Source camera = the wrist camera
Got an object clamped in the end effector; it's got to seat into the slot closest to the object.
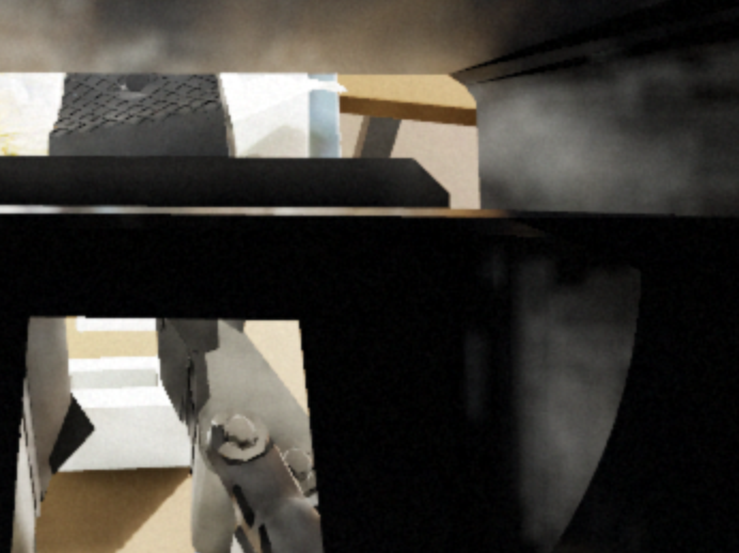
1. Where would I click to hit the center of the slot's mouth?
(114, 378)
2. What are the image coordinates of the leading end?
(118, 328)
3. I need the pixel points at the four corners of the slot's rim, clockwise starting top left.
(70, 370), (157, 367), (158, 386), (70, 390)
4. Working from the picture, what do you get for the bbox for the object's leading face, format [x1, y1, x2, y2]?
[76, 324, 160, 331]
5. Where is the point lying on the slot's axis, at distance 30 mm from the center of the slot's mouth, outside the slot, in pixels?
(111, 314)
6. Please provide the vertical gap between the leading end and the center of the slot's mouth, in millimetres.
32 mm
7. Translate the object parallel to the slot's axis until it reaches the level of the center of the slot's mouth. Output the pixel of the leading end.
(121, 396)
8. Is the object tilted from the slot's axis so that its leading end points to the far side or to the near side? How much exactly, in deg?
near side, 14°
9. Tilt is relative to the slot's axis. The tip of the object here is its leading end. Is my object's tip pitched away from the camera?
No.
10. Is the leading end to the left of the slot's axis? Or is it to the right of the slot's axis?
right
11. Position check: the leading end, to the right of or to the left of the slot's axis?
right
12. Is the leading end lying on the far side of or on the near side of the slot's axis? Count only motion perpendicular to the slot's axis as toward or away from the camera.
near side
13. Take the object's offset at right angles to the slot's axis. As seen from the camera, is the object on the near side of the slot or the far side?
near
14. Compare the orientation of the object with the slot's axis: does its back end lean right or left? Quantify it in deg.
right, 1°
